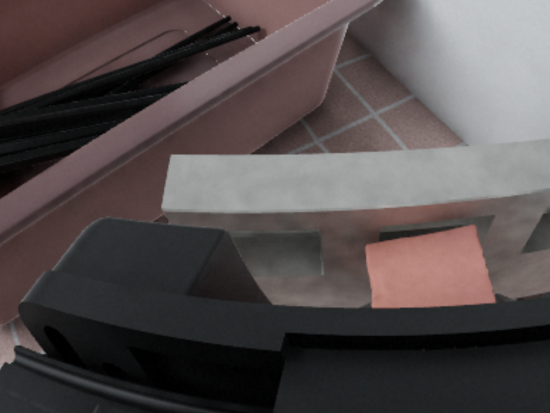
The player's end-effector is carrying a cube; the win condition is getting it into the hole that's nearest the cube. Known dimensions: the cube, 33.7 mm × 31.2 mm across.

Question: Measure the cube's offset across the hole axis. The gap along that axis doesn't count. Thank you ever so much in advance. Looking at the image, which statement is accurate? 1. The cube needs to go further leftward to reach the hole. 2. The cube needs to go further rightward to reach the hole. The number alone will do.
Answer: 2
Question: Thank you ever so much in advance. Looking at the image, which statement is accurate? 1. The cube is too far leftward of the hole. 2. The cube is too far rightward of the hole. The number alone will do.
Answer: 1
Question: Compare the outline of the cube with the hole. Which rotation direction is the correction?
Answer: Clockwise
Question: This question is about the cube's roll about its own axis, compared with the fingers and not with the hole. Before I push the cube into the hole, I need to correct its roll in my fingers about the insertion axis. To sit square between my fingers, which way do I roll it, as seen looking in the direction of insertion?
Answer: Clockwise
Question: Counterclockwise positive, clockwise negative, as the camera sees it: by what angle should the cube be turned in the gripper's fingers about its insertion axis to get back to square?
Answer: -3°
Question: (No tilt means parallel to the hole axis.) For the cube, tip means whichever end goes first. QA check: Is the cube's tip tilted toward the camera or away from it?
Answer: The tip is tilted 3° away from the camera.
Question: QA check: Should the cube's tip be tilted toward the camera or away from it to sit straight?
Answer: The tip should be tilted 3° toward the camera.
